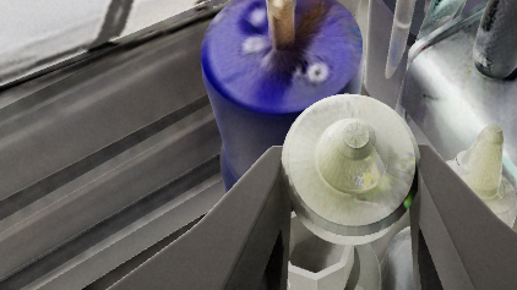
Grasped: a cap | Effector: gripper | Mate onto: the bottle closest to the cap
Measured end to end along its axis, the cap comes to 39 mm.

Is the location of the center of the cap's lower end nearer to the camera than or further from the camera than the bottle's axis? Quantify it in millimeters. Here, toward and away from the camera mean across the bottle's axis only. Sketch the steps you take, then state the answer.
Leading end at [347, 183], bottle at [314, 240]
Gap along the axis ≈ 32.6 mm
Pushed straight on, it lands at [346, 242]
Its miss has a component of 4.2 px nearer to the camera
Scale that way ≈ 4.28 px/mm
Offset = 4.2 / 4.28 = 1.0 mm
So: 1.0 mm nearer
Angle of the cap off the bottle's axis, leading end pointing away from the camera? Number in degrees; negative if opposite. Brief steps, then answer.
If it were straight, the cap would be seen about 24° from end-on
It's seen about 10° from end-on
Its back end leans 24 - 10 = 14° nearer to the camera, so its leading end points further from the camera
So: 14
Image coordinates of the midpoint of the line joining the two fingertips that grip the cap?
[350, 172]
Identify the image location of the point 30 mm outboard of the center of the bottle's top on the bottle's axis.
[308, 186]
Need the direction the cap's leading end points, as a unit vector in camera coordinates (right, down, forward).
[-0.01, 0.34, 0.94]
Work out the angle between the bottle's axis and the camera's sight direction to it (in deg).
19
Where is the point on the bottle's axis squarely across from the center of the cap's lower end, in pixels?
[308, 180]
